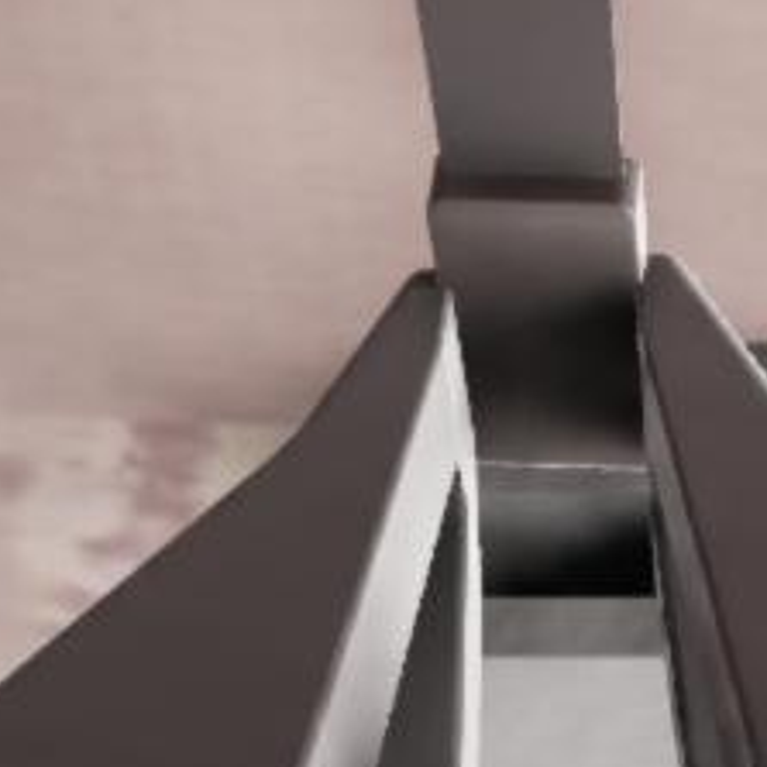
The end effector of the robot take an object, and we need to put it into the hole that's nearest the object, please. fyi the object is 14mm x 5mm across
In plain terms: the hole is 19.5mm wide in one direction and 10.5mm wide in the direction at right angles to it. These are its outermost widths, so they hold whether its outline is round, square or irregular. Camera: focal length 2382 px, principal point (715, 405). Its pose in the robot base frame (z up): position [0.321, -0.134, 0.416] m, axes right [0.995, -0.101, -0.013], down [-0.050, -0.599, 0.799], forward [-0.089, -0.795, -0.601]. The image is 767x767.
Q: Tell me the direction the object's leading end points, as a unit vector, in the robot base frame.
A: [-0.08, -1.00, 0.00]
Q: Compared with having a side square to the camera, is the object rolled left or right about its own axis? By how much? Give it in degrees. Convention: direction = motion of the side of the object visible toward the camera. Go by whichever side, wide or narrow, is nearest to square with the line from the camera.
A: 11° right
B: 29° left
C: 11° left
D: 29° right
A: C
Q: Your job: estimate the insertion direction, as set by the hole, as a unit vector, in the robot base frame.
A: [-0.08, -1.00, 0.00]
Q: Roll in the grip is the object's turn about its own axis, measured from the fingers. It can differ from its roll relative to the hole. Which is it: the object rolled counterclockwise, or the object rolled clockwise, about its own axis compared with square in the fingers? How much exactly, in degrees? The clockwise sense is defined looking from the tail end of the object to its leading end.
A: Clockwise, 8°
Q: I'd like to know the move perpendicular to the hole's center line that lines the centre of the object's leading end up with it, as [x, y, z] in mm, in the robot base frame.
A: [-0.3, 0.0, -3.2]
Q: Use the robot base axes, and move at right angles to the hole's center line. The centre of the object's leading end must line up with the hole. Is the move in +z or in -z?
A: -z
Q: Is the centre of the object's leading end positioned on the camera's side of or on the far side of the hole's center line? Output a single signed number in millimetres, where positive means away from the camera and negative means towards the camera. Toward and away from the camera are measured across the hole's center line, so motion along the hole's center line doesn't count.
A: -3.2
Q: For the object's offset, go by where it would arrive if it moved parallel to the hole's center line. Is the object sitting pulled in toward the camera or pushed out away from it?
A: Pulled in toward the camera, 3.2 mm.
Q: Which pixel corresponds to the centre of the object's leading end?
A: (563, 444)
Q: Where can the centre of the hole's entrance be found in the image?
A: (577, 543)
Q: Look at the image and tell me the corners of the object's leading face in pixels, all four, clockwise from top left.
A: (475, 415), (657, 421), (652, 474), (468, 468)
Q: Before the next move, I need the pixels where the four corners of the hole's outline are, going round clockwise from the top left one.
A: (464, 491), (695, 491), (693, 597), (455, 597)
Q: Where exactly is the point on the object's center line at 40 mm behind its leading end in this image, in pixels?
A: (520, 68)
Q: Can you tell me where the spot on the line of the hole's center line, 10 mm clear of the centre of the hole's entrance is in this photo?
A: (569, 474)
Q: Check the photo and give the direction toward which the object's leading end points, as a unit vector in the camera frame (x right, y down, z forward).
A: [0.02, 0.60, 0.80]
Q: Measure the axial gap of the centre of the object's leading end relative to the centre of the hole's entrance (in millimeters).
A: 18.5 mm
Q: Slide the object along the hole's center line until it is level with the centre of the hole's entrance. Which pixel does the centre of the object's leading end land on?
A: (578, 576)
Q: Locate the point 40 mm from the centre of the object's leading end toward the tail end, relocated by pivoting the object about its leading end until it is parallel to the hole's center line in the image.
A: (520, 69)
